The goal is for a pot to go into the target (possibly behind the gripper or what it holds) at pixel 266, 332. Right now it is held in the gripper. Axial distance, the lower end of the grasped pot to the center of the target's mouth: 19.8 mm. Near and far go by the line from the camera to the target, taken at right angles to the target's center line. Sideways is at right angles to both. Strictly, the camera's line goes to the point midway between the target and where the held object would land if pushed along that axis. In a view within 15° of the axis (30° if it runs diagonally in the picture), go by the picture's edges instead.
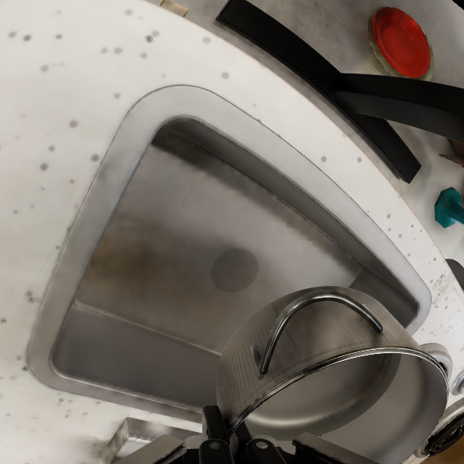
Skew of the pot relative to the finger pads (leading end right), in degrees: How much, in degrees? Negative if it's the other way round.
-1

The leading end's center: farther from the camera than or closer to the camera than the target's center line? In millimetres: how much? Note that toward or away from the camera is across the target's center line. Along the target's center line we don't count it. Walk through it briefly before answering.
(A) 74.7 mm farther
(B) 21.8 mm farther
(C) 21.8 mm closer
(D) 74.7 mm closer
Leading end at (307,363), target at (266,332)
Gap along the axis ≈ 19.8 mm
Pushed straight in, it lands at (294,342)
Its miss has a component of 23.5 px farther from the camera
Scale that way ≈ 1.08 px/mm
Offset = 23.5 / 1.08 = 21.8 mm
Answer: B

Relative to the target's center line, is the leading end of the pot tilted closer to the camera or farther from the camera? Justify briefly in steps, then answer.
Leading end at (307,363)
50 mm back along its center line: (334,428)
If it were straight, that would be at (344,427)
The difference has a component of 3.7 px closer to the camera
At about 0.81 px/mm, that's 3.7 / 0.81 = 4.6 mm
Its back end leans asin(4.6 / 50) = 5° that way, so its leading end points farther from the camera
Answer: farther

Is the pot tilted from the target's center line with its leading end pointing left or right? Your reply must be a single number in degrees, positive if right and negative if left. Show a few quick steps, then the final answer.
Leading end at (307,363)
50 mm back along its center line: (334,428)
If it were straight, that would be at (344,427)
The difference has a component of 9.1 px left
At about 1.85 px/mm, that's 9.1 / 1.85 = 4.9 mm
Its back end leans asin(4.9 / 50) = 6° that way, so its leading end points right
Answer: 6

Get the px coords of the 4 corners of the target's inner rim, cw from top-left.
(170,105), (423,310), (295,437), (43,372)

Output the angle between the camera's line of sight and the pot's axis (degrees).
48°

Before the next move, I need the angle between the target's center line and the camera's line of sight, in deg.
45°
